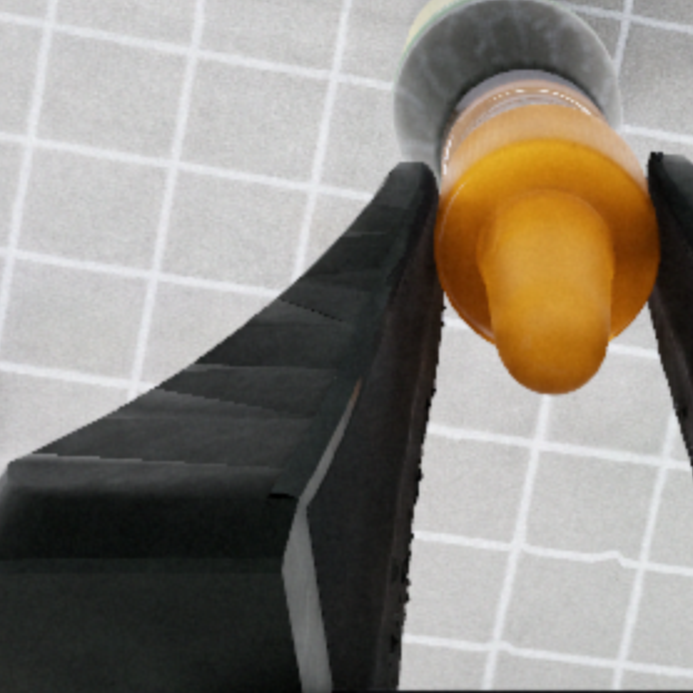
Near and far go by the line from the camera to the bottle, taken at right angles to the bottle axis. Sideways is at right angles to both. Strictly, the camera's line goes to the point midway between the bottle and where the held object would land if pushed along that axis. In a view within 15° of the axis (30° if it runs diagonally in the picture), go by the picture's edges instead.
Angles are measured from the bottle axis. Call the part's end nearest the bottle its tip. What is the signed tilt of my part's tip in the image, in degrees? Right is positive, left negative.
6°
